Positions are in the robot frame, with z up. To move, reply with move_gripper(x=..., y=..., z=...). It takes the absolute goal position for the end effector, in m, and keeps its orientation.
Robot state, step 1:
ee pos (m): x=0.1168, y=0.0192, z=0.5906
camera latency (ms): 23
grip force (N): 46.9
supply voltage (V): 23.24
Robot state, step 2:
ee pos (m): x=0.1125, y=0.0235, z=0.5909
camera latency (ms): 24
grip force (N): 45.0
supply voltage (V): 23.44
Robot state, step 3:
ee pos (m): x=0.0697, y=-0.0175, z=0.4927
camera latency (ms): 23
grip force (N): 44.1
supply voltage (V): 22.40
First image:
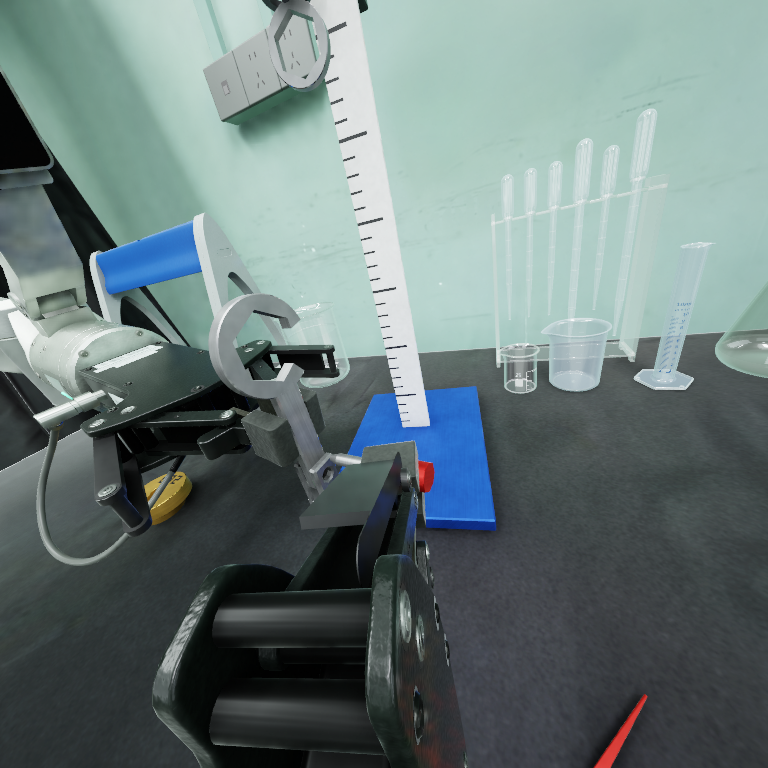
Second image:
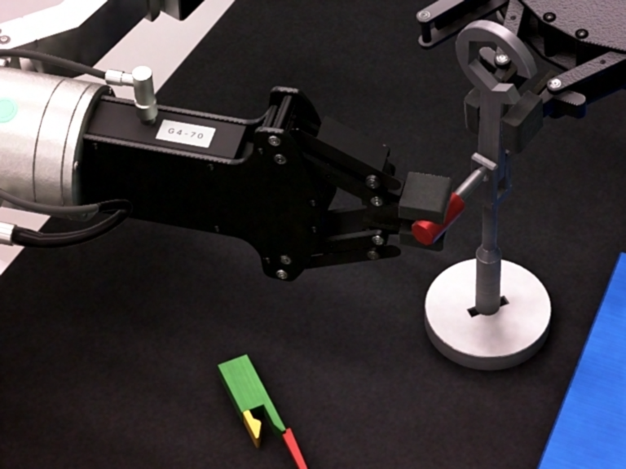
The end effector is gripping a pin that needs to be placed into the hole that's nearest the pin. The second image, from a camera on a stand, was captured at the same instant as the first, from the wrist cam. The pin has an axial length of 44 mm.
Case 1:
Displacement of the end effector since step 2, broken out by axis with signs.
x=-0.0428, y=-0.0410, z=-0.0982
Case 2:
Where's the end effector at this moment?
x=0.0697, y=-0.0175, z=0.4927
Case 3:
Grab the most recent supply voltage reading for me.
22.40 V
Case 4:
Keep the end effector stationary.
move_gripper(x=0.0697, y=-0.0175, z=0.4927)
